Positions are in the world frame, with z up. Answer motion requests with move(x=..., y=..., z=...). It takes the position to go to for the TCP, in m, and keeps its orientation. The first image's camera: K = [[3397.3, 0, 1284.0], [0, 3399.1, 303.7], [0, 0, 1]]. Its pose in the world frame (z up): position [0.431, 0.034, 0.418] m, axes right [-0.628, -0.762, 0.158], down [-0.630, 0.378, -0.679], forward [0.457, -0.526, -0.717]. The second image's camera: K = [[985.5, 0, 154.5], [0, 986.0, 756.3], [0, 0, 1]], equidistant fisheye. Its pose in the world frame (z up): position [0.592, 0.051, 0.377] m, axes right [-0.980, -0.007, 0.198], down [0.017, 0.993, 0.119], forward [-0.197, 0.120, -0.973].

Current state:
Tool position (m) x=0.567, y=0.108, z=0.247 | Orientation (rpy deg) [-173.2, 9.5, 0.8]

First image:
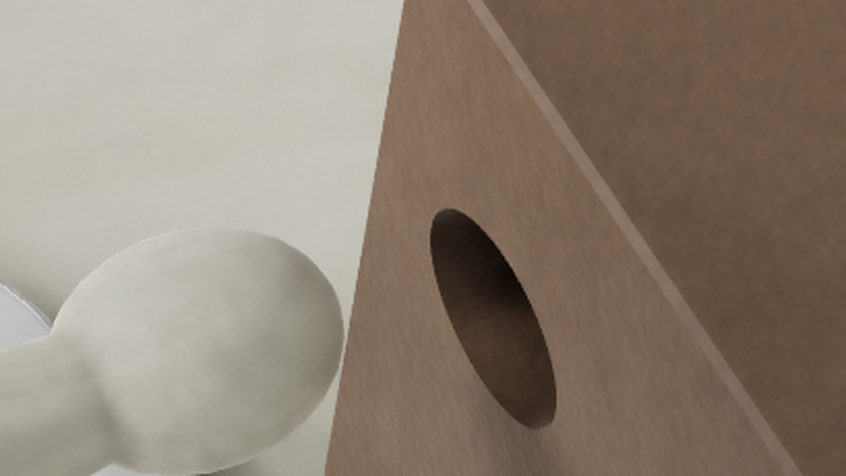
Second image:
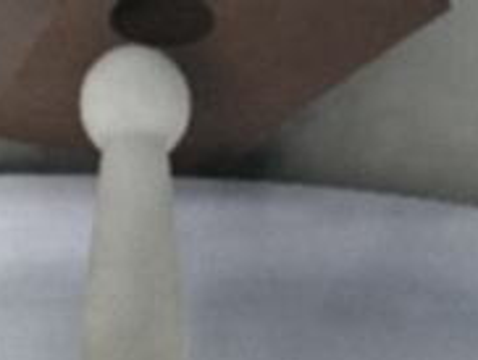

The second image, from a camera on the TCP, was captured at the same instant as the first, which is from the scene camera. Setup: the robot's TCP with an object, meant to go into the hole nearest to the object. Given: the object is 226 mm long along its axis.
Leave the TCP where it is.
move(x=0.567, y=0.108, z=0.247)
